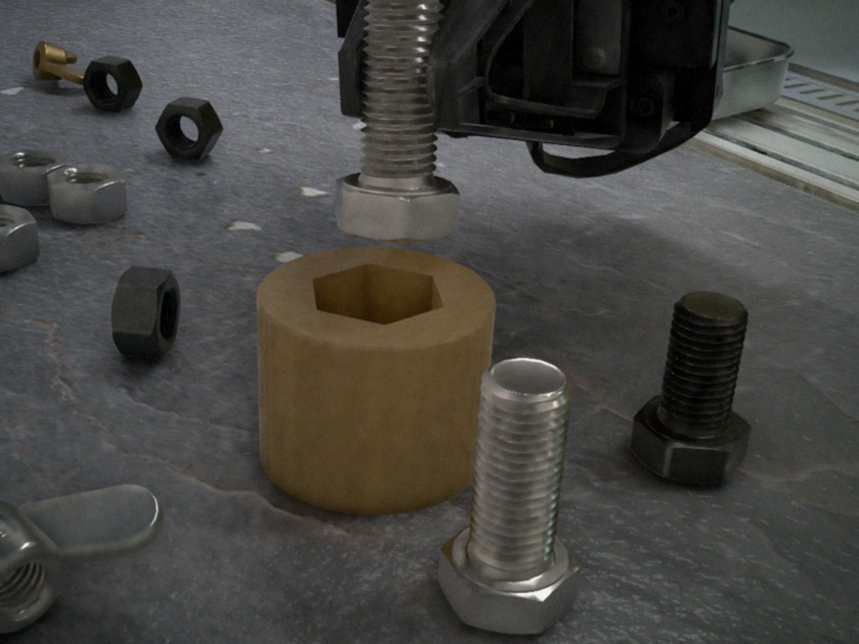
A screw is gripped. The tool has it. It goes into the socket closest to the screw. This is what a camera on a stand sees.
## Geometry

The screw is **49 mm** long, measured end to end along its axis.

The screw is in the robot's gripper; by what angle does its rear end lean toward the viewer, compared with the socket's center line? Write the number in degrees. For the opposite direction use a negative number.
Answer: -8
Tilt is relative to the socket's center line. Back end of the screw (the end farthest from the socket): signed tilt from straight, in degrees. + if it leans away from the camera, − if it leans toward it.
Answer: 8°
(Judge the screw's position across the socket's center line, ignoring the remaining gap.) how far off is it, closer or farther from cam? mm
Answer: closer, 3.6 mm
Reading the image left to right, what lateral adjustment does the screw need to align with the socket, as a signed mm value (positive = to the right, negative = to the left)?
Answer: -3.4 mm
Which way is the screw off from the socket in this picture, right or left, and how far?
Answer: Right, 3.4 mm
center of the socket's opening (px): [376, 292]
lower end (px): [395, 228]
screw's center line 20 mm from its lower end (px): [399, 132]
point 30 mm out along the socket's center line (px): [381, 160]
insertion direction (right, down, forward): [-0.05, 0.89, 0.44]
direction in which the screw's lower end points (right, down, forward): [-0.05, 0.95, 0.31]
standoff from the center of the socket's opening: 1.66 cm
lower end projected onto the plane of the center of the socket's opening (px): [392, 300]
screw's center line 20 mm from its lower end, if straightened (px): [398, 136]
